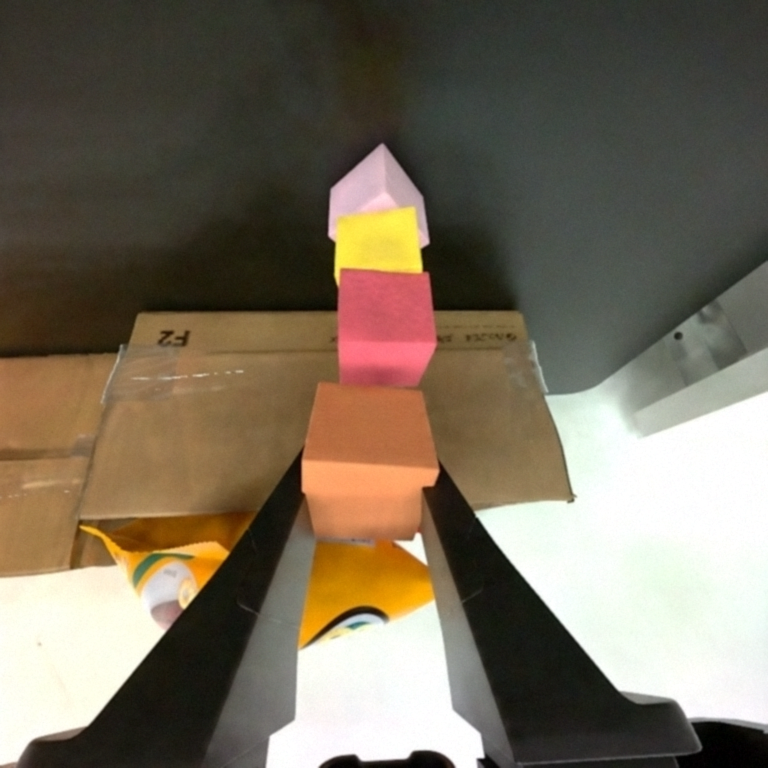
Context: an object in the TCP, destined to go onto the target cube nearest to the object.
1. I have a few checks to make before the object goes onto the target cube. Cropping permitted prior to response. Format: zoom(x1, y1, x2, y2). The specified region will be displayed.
zoom(230, 320, 480, 570)
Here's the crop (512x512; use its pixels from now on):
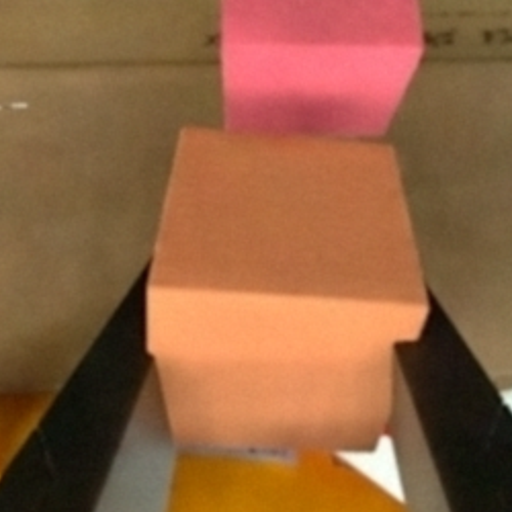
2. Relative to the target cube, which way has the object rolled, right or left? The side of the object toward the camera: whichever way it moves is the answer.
right
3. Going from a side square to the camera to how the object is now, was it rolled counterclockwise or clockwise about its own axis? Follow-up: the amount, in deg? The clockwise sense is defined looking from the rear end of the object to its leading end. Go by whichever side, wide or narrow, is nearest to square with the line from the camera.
6° clockwise
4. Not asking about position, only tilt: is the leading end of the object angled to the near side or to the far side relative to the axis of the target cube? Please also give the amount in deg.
30° to the far side
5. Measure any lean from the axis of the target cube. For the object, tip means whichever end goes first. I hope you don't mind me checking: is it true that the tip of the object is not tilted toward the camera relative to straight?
Yes
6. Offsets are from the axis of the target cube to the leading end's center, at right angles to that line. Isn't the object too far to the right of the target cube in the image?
No
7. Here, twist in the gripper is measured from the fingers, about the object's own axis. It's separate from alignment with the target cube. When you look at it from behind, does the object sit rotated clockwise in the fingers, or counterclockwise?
clockwise
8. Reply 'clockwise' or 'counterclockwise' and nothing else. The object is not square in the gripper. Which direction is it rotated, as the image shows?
clockwise
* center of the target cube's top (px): (314, 98)
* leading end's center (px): (278, 210)
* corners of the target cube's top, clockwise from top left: (220, 45), (427, 50), (384, 138), (224, 136)
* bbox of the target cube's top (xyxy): [220, 45, 427, 138]
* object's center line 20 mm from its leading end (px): (277, 298)
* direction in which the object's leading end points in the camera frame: [-0.04, -0.58, 0.81]
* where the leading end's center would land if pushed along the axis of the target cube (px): (276, 100)
